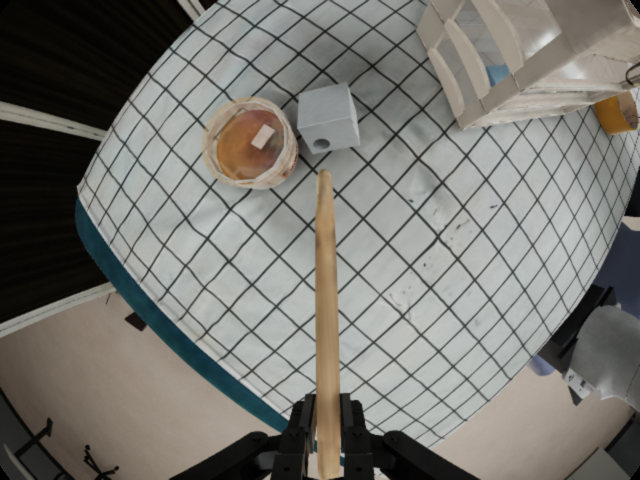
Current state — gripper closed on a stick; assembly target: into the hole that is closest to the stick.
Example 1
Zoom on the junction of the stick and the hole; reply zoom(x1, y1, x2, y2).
zoom(260, 120, 390, 250)
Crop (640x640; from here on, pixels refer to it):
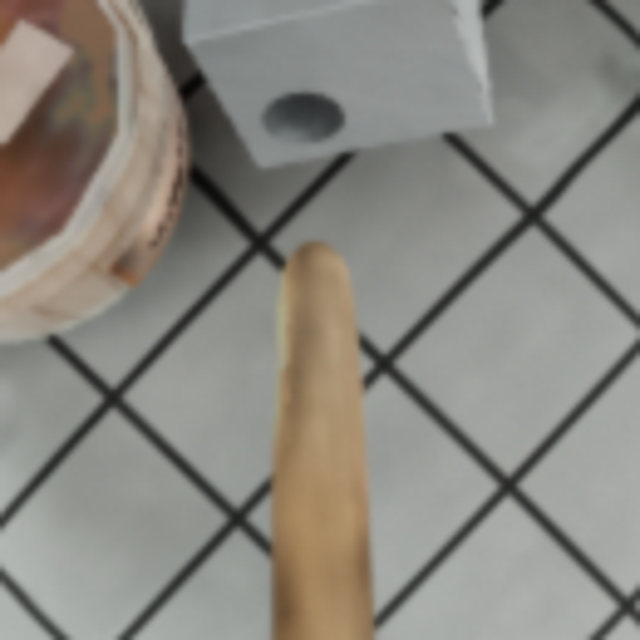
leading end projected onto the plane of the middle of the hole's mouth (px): [311, 115]
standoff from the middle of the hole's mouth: 29.3 mm
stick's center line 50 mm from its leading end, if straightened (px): [320, 531]
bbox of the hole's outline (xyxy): [262, 92, 344, 143]
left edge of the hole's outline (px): [261, 119]
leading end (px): [314, 251]
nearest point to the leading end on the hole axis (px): [305, 254]
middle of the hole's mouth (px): [303, 118]

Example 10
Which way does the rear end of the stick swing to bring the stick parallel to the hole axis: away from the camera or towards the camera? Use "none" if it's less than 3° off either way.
none
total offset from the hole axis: 1.7 mm
